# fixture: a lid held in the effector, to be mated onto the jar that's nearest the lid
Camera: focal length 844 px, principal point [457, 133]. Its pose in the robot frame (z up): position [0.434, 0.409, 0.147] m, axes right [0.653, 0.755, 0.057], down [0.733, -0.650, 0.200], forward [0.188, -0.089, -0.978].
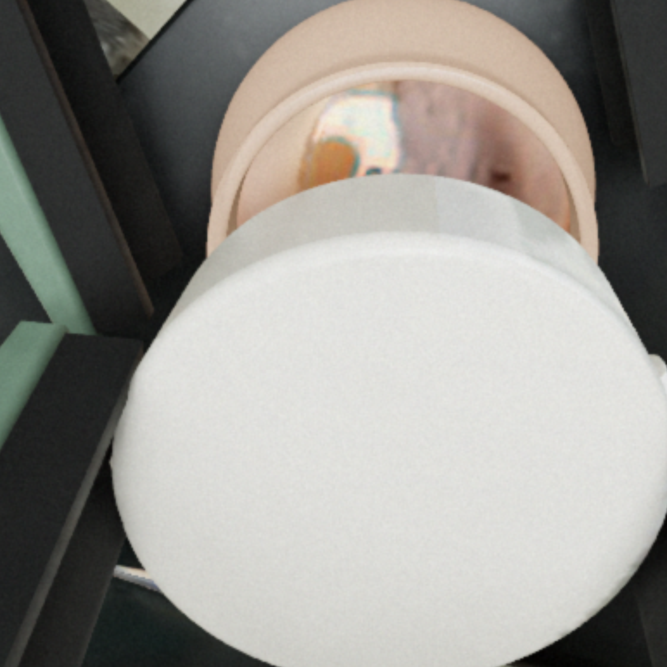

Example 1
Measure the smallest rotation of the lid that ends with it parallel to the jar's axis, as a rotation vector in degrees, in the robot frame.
[-6, -7, 0]

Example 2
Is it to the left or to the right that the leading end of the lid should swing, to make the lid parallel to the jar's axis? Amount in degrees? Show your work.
Leading end at [401, 383]
10 mm back along its center line: [400, 440]
If it were straight, that would be at [400, 427]
The difference has a component of 0.1 px to the left
At about 9.05 px/mm, that's 0.1 / 9.05 = 0.0 mm
Its back end leans asin(0.0 / 10) = 0° that way
So: 0°

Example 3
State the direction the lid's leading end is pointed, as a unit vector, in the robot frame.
[-0.12, 0.11, -0.99]

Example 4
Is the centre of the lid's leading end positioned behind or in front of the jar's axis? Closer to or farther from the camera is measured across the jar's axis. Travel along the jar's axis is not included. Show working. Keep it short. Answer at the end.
Leading end at [401, 383], jar at [405, 257]
Gap along the axis ≈ 6.3 mm
Pushed straight on, it lands at [401, 359]
Its miss has a component of 102.1 px away from the viewer
Scale that way ≈ 7.34 px/mm
Offset = 102.1 / 7.34 = 13.9 mm
So: Behind

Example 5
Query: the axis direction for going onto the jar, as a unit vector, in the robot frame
[0.00, 0.00, -1.00]

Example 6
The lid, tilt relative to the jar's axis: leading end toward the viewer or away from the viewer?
Toward

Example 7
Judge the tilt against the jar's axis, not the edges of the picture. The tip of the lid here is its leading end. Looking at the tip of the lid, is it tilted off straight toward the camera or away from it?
Toward
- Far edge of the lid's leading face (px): [398, 557]
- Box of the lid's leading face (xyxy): [165, 171, 629, 557]
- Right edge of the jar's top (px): [601, 258]
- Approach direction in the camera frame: [-0.06, -0.20, 0.98]
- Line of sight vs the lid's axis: 37°
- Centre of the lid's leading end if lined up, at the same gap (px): [405, 275]
